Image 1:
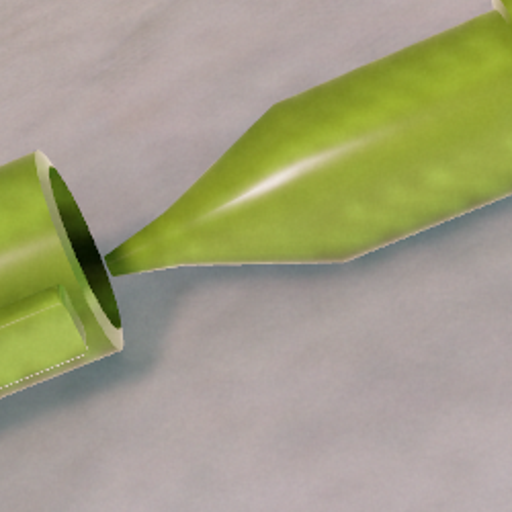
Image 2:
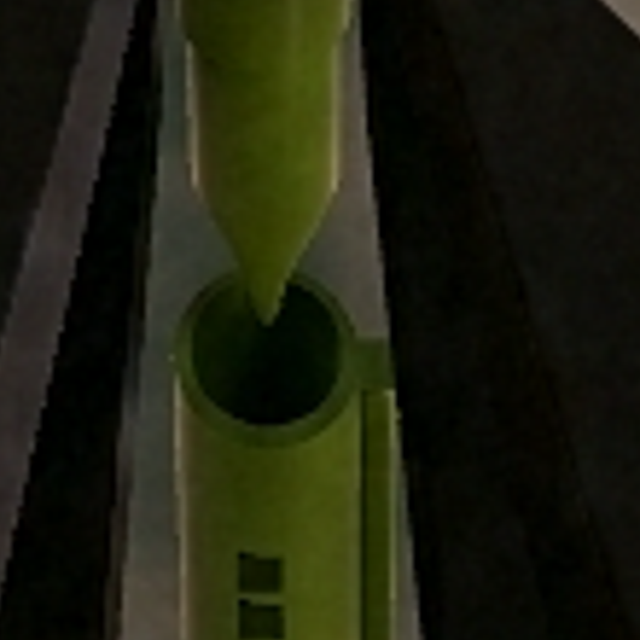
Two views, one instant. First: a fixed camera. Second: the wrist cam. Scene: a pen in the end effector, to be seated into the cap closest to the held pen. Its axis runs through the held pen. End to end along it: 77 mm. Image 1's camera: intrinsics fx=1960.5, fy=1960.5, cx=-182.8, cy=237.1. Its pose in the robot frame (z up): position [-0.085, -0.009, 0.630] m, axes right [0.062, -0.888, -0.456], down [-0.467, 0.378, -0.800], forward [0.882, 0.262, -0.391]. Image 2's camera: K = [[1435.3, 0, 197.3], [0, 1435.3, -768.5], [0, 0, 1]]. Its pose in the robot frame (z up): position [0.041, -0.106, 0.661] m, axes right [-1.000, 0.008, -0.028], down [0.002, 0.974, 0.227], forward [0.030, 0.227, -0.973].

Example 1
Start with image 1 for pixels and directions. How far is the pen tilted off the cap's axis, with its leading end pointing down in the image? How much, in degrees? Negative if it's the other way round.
0
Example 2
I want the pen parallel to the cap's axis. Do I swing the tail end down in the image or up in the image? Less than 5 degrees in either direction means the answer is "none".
none
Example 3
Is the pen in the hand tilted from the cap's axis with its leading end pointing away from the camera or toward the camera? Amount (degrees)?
0 degrees
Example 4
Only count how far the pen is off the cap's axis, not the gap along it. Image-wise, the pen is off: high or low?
Low
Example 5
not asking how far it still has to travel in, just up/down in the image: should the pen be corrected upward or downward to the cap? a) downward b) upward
b
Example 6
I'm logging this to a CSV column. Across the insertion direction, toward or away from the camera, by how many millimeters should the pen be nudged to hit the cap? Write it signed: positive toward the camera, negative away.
1
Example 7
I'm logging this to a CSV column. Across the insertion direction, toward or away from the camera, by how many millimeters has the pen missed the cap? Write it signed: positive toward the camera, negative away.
-1
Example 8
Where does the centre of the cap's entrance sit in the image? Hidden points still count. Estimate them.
[84, 247]
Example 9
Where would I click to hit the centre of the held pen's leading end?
[108, 266]
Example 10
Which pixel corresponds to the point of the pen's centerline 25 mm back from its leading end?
[448, 124]
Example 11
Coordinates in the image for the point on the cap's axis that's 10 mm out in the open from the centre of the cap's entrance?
[217, 192]
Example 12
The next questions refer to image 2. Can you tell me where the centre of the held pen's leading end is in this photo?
[267, 314]
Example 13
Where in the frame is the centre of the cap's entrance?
[266, 347]
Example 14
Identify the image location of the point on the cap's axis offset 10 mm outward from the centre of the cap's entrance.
[264, 249]
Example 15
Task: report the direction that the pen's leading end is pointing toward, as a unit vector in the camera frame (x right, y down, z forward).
[0.02, 0.97, 0.23]
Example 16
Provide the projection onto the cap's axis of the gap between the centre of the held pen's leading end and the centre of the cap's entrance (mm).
1 mm
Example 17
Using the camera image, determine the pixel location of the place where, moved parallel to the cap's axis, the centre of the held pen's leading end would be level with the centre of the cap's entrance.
[267, 323]
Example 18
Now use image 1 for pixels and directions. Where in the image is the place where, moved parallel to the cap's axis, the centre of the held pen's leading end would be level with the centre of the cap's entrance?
[96, 271]
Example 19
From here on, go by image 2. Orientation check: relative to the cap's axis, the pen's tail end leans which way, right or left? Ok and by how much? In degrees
0 degrees
